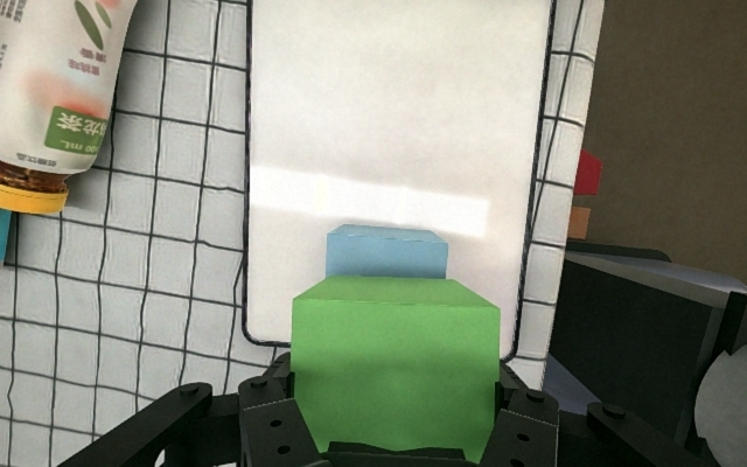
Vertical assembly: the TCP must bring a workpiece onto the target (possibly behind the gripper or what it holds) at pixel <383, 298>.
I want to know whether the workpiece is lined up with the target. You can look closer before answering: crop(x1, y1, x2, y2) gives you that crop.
crop(280, 157, 590, 467)
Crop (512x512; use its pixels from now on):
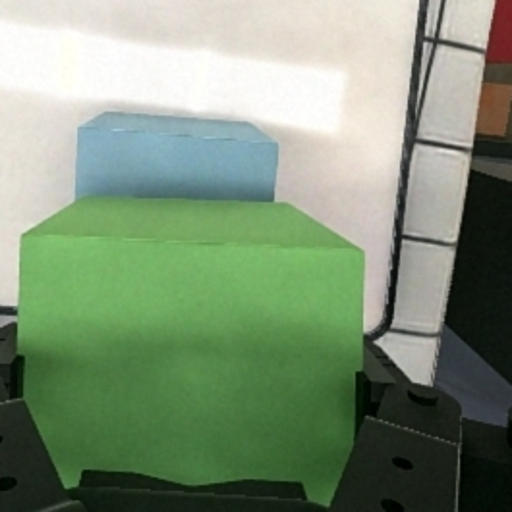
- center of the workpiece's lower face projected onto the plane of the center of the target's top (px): (182, 293)

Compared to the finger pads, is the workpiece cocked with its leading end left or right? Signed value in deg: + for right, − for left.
0.1

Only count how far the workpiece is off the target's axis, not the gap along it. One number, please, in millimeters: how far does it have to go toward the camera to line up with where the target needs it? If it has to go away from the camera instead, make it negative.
+22.0 mm

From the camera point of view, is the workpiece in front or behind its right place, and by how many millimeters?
Behind, 22.0 mm
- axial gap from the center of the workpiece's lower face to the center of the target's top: 5.3 mm
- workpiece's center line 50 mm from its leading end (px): (184, 366)
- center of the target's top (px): (170, 233)
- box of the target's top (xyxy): [64, 125, 282, 338]
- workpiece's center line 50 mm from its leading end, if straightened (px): (186, 390)

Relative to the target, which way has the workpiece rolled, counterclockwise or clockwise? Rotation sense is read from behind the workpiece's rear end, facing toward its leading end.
counterclockwise

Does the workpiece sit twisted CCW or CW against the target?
It sits twisted 3.1° CCW.
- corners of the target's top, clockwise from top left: (76, 125), (282, 141), (262, 338), (64, 320)

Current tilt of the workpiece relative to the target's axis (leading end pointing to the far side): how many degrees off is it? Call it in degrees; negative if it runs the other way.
7.1
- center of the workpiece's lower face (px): (182, 300)
